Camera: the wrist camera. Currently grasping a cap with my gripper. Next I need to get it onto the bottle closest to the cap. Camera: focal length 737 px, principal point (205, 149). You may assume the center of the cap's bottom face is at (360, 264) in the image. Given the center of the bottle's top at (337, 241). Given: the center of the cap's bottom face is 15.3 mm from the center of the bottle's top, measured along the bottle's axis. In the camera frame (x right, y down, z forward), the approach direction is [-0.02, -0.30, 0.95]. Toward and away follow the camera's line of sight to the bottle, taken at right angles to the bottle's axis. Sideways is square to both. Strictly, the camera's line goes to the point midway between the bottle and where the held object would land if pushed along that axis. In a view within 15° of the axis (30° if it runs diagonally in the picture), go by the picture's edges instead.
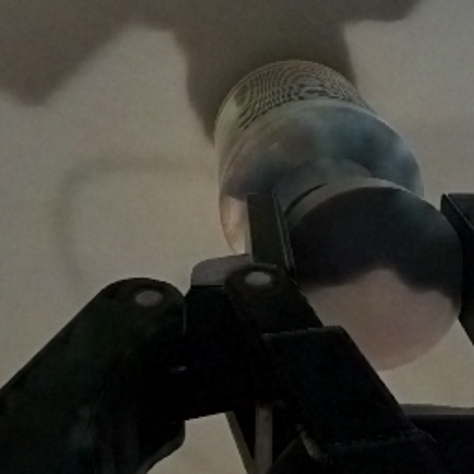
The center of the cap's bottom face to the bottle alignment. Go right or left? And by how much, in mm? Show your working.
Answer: Leading end at (360, 264), bottle at (337, 241)
Gap along the axis ≈ 15.3 mm
Pushed straight on, it lands at (346, 235)
Its miss has a component of 10.2 px right
Scale that way ≈ 4.16 px/mm
Offset = 10.2 / 4.16 = 2.5 mm
Answer: left, 2.5 mm
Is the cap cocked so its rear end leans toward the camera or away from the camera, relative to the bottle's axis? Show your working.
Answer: If it were straight, the cap would be seen about 29° from end-on
It's seen about 19° from end-on
Its rear end leans 29 - 19 = 10° toward the camera, so its leading end points away from the camera
Answer: toward
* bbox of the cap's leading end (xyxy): [271, 177, 448, 349]
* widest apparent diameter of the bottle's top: 129 px
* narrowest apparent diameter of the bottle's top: 114 px
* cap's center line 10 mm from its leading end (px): (369, 277)
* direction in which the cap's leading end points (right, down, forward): [0.01, -0.11, 0.99]
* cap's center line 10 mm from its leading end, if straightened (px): (370, 286)
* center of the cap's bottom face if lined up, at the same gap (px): (350, 270)
